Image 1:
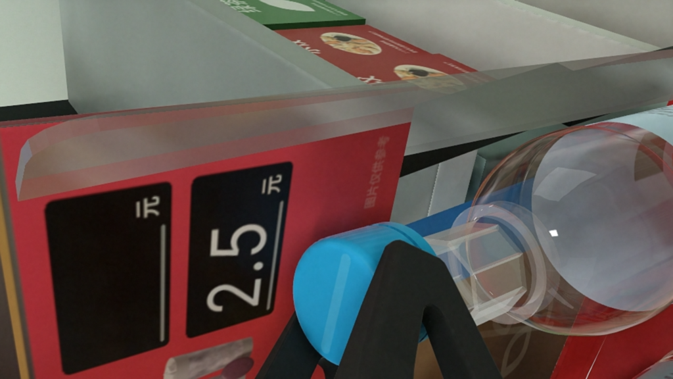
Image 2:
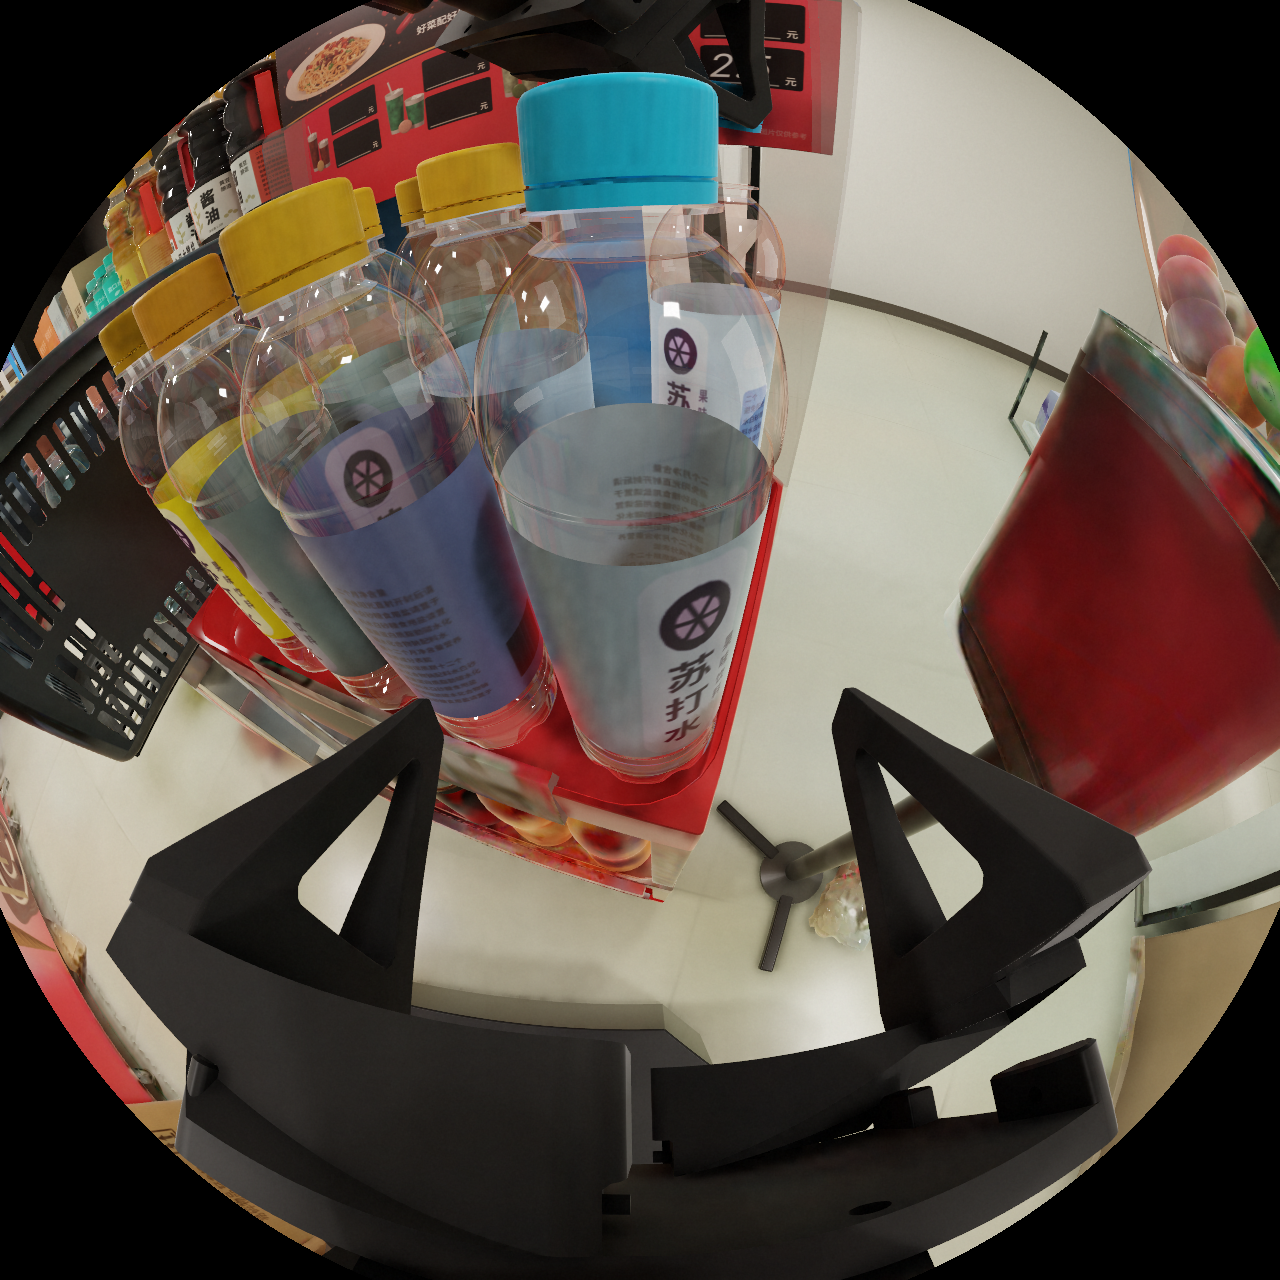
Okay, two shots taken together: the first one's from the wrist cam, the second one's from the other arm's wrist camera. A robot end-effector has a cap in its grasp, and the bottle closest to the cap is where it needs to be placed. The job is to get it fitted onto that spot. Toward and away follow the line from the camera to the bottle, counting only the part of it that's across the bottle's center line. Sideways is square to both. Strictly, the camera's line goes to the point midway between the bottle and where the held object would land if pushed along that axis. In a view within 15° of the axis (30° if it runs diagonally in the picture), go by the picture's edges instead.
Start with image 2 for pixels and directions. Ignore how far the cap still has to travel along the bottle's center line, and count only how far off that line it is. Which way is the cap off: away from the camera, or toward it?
away
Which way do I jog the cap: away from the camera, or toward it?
toward
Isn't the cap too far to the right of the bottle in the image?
Yes
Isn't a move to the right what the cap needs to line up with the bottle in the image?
No
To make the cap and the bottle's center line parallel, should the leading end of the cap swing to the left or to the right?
Right
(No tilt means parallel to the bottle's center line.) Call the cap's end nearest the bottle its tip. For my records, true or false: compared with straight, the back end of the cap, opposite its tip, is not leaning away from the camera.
True
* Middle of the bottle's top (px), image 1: (441, 284)
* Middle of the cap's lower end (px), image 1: (394, 283)
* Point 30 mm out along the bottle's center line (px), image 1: (341, 323)
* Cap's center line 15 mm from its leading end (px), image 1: (352, 298)
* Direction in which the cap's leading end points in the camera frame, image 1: [0.68, -0.12, 0.72]
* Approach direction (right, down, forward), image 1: [0.81, -0.19, 0.55]
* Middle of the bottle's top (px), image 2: (721, 145)
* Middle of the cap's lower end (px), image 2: (724, 125)
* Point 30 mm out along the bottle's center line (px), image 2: (722, 83)
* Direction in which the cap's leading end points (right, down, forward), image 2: [-0.09, 0.38, 0.92]
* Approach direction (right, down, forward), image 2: [0.03, 0.55, 0.83]
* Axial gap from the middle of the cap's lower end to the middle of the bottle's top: 10.6 mm
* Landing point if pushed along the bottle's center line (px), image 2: (723, 146)
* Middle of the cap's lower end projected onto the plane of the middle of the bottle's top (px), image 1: (426, 271)
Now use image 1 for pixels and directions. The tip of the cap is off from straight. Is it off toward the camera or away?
away
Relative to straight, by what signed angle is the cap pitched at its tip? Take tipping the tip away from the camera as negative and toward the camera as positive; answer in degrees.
-13.0°
